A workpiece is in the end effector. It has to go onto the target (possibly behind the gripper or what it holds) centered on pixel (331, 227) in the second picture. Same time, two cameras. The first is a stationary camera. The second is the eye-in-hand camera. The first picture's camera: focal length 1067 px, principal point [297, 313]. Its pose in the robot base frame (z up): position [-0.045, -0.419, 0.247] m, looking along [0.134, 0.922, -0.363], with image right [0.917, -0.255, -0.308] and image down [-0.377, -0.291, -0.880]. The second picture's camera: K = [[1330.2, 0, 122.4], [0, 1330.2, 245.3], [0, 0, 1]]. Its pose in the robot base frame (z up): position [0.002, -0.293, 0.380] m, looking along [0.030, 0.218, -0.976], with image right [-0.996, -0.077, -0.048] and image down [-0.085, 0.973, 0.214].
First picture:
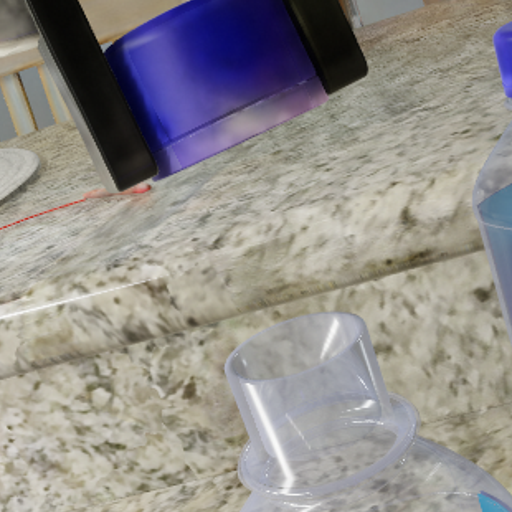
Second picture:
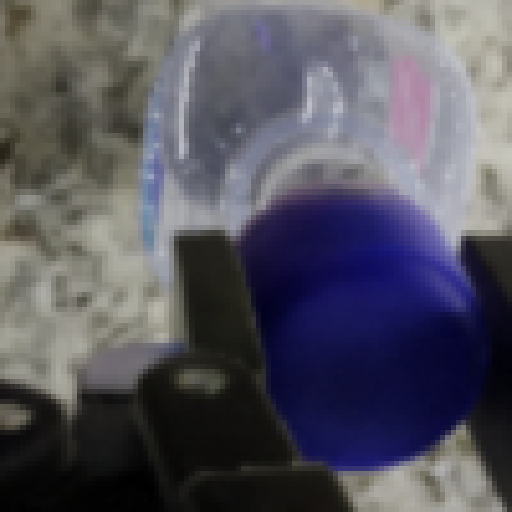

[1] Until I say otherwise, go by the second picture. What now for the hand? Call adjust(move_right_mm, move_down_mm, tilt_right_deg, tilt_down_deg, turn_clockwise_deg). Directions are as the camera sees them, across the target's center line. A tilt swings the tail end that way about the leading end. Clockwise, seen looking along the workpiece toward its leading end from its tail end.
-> adjust(3.2, -1.0, -3, -12, 0)
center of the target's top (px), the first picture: [294, 345]
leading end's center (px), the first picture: [241, 141]
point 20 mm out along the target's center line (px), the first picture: [256, 238]
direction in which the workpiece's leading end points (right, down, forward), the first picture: [0.42, 0.89, 0.18]
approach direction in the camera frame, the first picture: [0.31, 0.88, 0.36]
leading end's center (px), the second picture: [335, 290]
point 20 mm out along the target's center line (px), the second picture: [346, 256]
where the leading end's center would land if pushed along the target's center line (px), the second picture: [310, 233]
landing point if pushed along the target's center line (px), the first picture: [309, 336]
